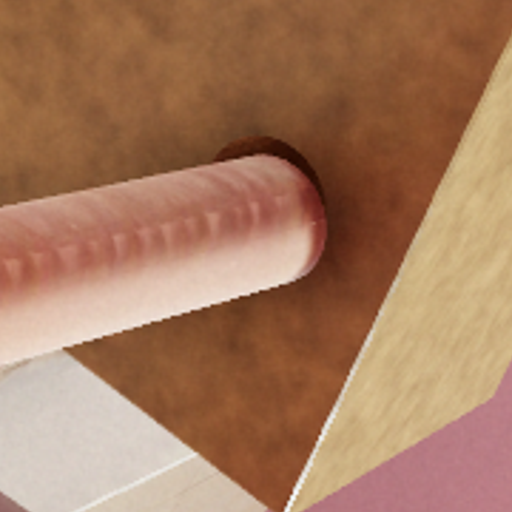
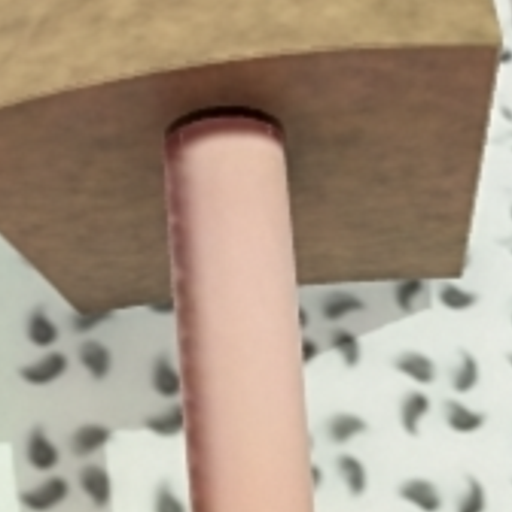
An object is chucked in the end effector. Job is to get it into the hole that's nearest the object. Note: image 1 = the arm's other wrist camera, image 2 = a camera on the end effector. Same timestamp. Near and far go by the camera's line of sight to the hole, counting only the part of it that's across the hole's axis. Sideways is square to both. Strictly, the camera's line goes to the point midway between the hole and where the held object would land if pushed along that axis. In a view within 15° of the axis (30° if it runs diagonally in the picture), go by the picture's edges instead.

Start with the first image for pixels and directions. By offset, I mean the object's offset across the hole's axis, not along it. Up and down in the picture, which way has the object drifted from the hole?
Down

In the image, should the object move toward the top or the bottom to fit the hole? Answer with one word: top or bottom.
top

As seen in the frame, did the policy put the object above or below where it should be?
Below

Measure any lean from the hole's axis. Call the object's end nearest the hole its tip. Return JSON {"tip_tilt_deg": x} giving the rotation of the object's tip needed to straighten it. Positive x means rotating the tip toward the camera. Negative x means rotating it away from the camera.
{"tip_tilt_deg": -3}

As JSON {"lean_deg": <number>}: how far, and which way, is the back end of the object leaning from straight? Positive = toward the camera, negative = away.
{"lean_deg": -3}

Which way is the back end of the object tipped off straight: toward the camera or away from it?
The back end is tipped away from the camera.

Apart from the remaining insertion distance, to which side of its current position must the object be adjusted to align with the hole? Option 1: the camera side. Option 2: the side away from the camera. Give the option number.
2

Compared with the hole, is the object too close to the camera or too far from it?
Too close

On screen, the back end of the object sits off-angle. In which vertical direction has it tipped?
Up

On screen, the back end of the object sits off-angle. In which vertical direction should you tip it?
Down

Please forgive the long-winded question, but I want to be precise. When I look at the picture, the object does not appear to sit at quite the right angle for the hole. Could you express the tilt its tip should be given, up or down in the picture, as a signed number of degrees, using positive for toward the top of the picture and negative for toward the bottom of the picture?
+3°
